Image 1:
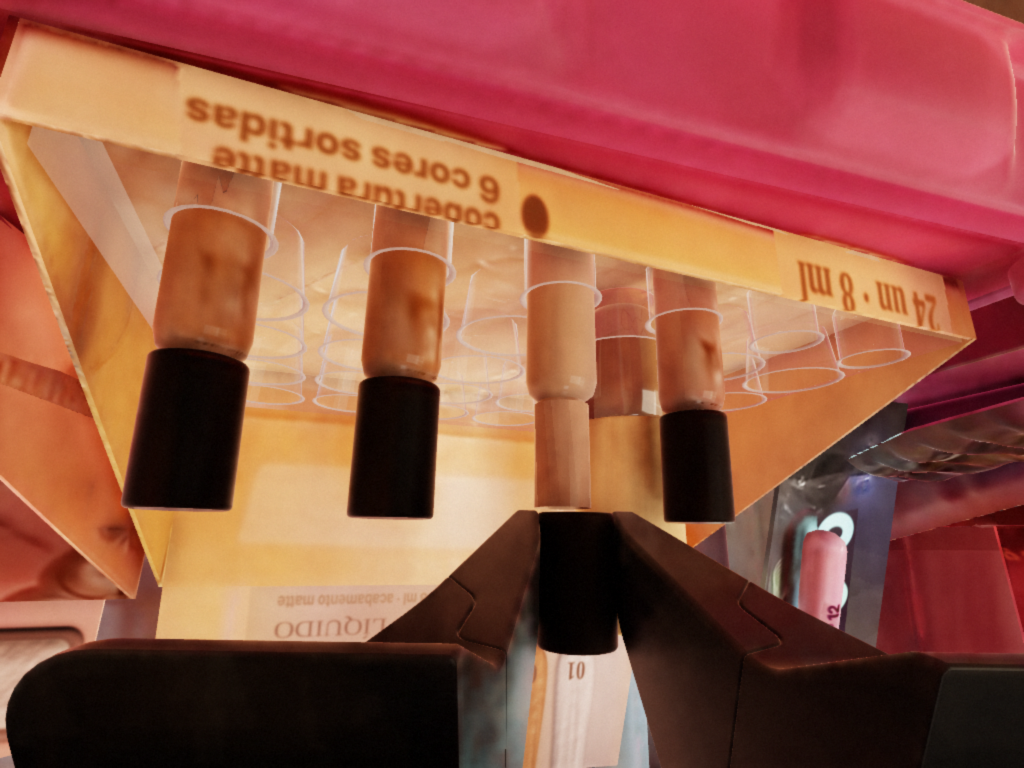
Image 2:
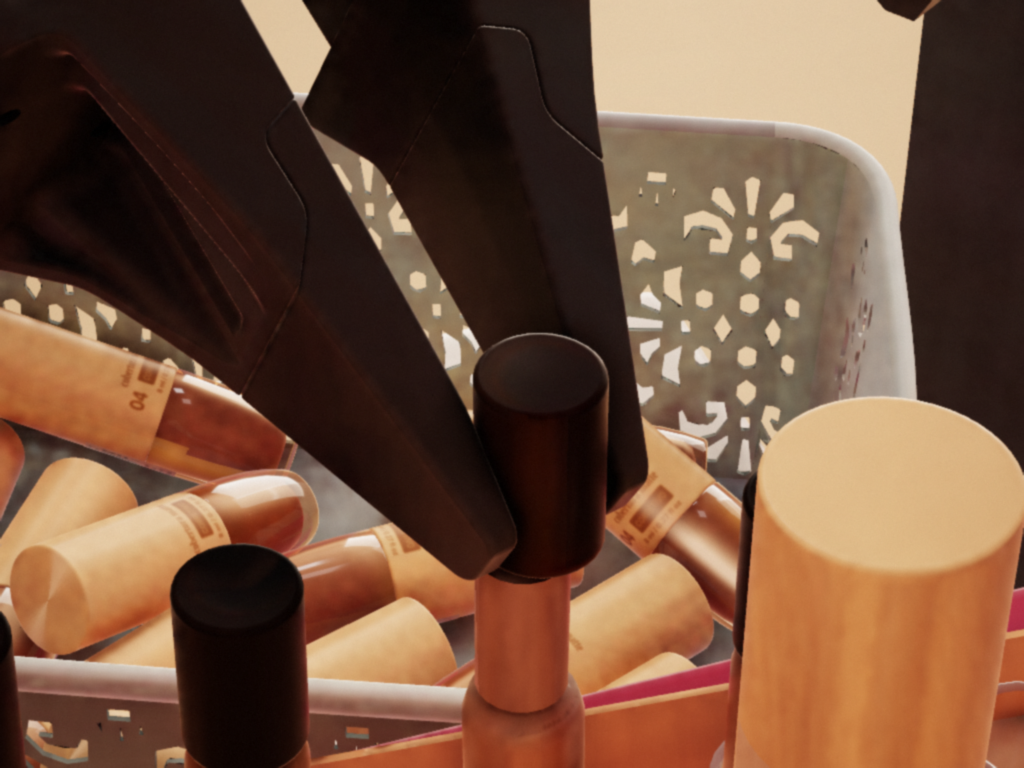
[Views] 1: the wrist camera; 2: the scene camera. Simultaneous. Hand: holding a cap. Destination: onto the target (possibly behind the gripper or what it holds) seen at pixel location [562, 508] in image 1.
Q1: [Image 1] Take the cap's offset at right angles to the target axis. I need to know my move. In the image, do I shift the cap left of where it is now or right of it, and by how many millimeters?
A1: Left of it, 2.5 mm
